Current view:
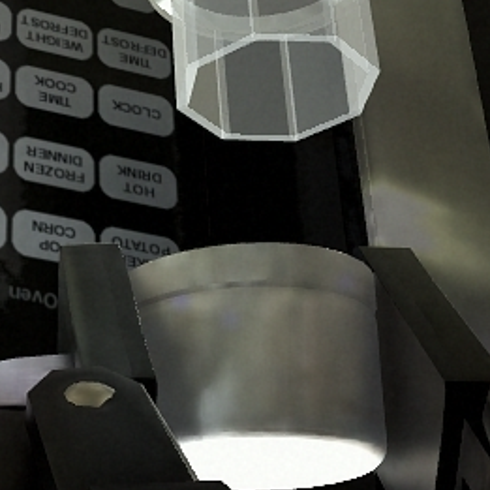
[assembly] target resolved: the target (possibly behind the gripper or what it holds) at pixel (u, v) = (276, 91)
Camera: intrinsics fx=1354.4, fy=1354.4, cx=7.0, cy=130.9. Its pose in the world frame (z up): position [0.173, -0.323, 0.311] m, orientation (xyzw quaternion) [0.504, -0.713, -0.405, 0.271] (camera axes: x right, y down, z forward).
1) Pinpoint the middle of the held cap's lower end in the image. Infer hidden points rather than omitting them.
[240, 288]
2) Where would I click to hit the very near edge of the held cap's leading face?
[234, 241]
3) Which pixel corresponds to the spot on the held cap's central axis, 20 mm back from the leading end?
[253, 453]
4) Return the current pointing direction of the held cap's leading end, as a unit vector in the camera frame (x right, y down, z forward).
[0.00, -0.90, 0.44]
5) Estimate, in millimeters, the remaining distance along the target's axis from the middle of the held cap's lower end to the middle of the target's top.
27 mm
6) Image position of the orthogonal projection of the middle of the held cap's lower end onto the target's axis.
[294, 279]
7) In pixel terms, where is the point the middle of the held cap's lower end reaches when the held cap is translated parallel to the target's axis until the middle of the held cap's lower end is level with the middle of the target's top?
[227, 102]
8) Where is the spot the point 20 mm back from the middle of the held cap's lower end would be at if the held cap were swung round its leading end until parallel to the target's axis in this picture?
[252, 448]
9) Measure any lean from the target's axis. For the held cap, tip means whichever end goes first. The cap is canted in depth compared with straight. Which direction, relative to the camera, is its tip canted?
Toward the camera
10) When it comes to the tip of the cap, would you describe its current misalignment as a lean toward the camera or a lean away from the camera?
Toward
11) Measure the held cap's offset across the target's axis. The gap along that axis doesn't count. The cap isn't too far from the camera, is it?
Yes, it is.
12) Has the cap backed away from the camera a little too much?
Yes
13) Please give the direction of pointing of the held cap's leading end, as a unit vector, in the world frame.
[0.09, -0.02, -1.00]
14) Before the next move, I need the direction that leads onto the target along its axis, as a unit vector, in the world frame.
[0.00, 0.00, -1.00]
